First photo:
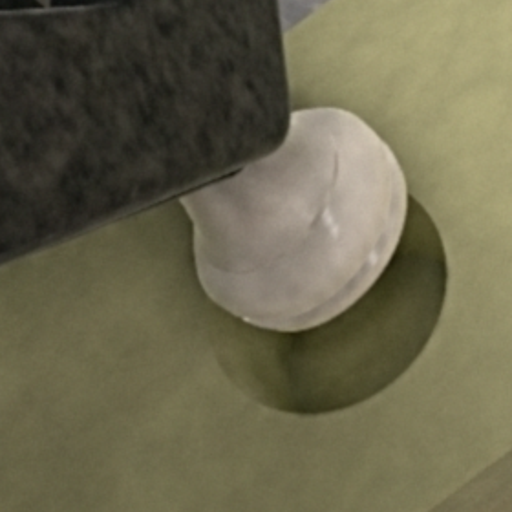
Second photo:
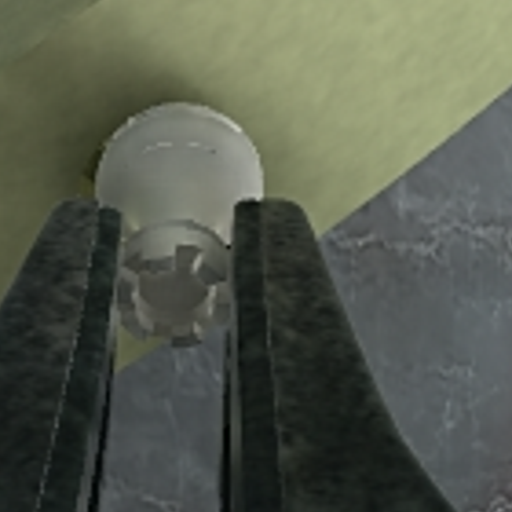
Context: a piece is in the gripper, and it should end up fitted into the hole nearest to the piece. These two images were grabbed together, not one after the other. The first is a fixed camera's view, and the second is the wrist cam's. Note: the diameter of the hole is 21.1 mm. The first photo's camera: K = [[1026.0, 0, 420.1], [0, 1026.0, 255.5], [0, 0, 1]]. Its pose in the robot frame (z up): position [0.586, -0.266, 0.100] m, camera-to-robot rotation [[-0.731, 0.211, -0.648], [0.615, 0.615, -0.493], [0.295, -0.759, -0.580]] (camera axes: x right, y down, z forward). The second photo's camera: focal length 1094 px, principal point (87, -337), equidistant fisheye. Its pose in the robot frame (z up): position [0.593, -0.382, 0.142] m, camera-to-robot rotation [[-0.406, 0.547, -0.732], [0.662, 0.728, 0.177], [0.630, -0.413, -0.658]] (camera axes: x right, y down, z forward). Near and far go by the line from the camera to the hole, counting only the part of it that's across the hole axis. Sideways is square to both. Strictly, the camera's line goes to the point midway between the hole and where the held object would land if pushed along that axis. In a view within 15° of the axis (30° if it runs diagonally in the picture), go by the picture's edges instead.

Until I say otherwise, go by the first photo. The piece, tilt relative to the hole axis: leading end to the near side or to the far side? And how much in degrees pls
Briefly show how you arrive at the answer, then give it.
If it were straight, the piece would be seen about 34° from end-on
It's seen about 49° from end-on
Its tail end leans 49 - 34 = 15° to the far side, so its leading end points to the near side
So: 15° to the near side

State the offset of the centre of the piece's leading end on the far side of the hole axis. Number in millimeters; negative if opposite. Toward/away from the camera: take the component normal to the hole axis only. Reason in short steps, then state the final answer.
The first photo: leading end at (319, 234), hole at (322, 288)
The second photo: leading end at (179, 171), hole at (169, 187)
Let g be the gap along the axis, d the offset away from the first photo's camera, and s the offset to the right in the first photo
s ≈ 2.8 mm
In the first photo it looks 3.3 mm out along the axis: 0.53 g + 0.85 d - 0.03 s = 3.3
In the second photo it looks -1.2 mm out along the axis: 0.57 g - 0.76 d - 0.29 s = -1.2
Solving: g = 2.5 mm, d = 2.4 mm
So: 2.4

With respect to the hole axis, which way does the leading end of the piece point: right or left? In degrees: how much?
8° right
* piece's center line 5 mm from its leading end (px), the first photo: (280, 204)
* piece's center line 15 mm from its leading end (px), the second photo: (176, 234)
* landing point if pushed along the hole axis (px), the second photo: (174, 160)
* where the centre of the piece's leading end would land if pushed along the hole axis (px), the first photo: (331, 246)
